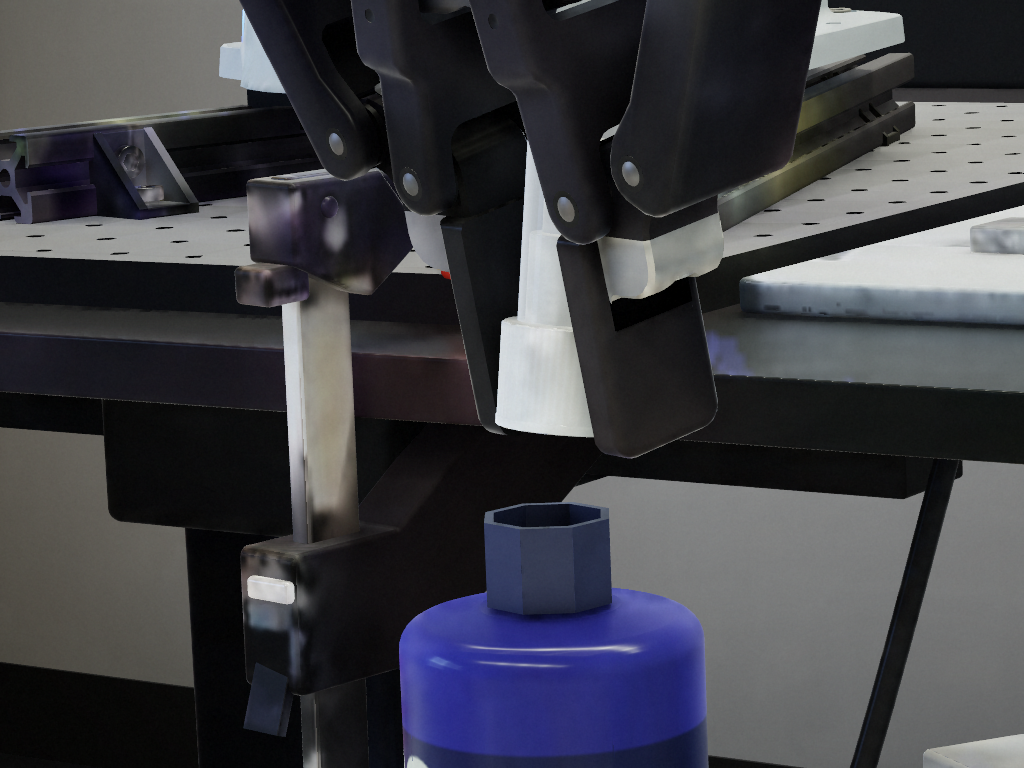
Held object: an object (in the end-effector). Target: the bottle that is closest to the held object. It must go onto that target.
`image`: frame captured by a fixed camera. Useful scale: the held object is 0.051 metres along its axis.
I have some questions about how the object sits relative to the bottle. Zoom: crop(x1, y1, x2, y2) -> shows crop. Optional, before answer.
crop(420, 220, 800, 600)
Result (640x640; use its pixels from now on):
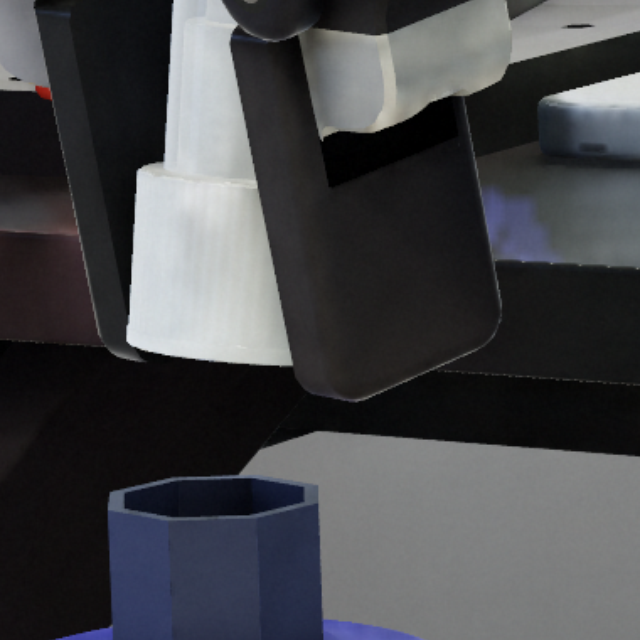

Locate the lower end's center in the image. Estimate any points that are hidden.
[269, 349]

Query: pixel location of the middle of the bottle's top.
[214, 497]

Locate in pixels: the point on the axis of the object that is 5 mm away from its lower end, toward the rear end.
[271, 298]

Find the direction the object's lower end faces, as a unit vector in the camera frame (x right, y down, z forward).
[-0.05, 0.99, 0.10]

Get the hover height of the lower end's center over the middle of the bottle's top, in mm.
15

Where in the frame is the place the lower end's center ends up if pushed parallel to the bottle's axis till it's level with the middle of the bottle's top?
[274, 501]

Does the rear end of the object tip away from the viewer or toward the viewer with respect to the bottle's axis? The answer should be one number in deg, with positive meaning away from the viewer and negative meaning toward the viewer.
4

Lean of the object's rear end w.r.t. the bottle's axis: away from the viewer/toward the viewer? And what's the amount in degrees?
4° away

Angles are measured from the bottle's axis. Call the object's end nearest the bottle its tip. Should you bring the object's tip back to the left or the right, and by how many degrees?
The right, 5°

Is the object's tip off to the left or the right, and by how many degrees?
The left, 5°

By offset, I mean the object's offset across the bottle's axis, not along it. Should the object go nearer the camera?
No
